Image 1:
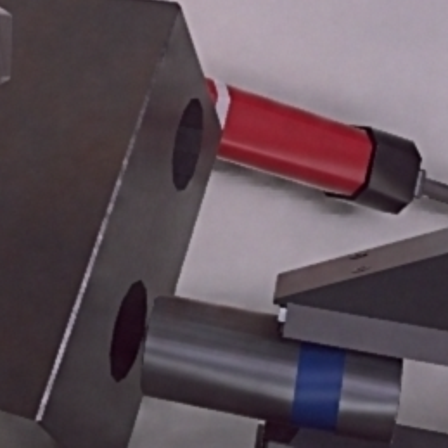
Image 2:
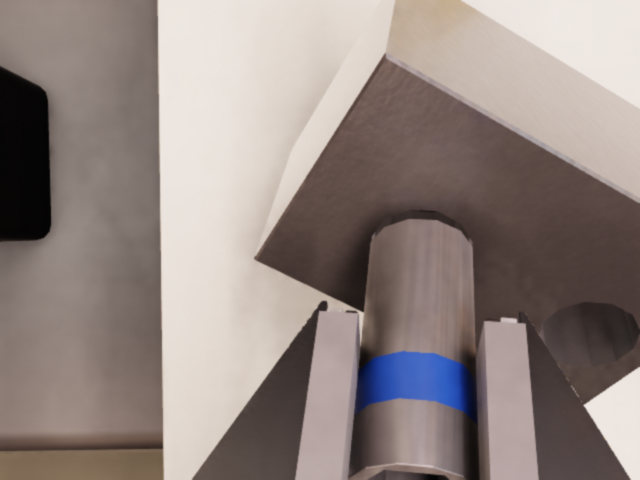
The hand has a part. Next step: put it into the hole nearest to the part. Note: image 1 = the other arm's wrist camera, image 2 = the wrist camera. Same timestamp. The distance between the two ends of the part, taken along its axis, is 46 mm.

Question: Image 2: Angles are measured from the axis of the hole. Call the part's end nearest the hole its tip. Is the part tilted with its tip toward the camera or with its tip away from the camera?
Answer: It's tilted 9.9° with its tip toward the camera.
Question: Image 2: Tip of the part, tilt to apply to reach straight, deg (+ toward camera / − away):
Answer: -9.9°
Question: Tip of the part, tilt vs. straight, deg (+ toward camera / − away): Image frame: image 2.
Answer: 9.9°
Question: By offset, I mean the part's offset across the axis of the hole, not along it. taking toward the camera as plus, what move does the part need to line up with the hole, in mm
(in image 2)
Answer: -4.7 mm
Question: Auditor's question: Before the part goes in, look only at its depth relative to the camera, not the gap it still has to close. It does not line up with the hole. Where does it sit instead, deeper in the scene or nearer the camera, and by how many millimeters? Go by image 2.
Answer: Nearer the camera, 4.7 mm
